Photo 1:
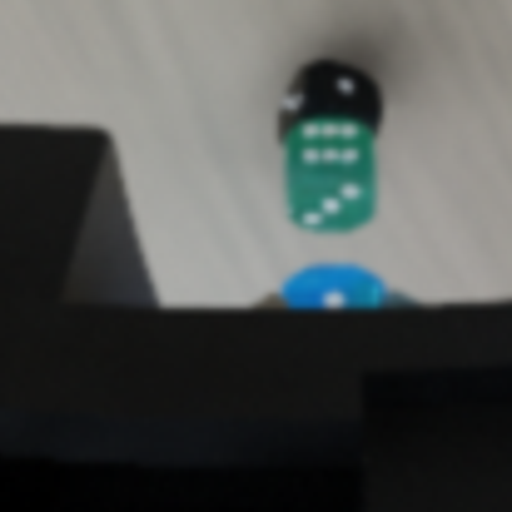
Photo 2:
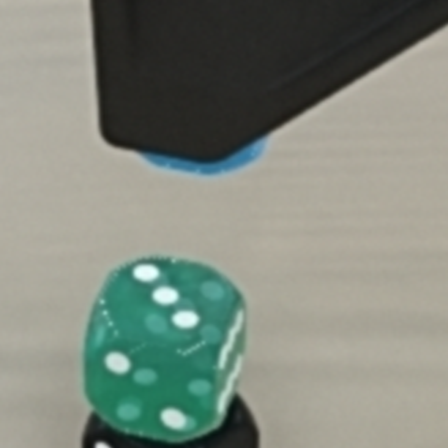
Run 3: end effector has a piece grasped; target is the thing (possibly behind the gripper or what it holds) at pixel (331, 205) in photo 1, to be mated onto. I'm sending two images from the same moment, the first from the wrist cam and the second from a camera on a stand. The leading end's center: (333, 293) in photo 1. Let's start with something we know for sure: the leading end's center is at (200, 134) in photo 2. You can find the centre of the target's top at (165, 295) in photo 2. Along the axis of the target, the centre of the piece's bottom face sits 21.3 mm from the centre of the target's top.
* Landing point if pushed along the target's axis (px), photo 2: (198, 301)
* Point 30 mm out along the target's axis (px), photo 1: (336, 355)
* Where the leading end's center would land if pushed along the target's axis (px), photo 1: (329, 190)
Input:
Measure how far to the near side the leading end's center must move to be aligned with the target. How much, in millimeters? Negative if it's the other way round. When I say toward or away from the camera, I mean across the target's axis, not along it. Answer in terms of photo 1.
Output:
-3.4
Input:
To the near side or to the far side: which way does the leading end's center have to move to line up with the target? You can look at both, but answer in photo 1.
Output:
Far side
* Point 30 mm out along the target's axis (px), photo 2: (167, 58)
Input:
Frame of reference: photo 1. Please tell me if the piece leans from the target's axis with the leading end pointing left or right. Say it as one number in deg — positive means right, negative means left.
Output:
0
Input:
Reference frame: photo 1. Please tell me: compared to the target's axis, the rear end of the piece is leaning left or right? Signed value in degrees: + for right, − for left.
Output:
0
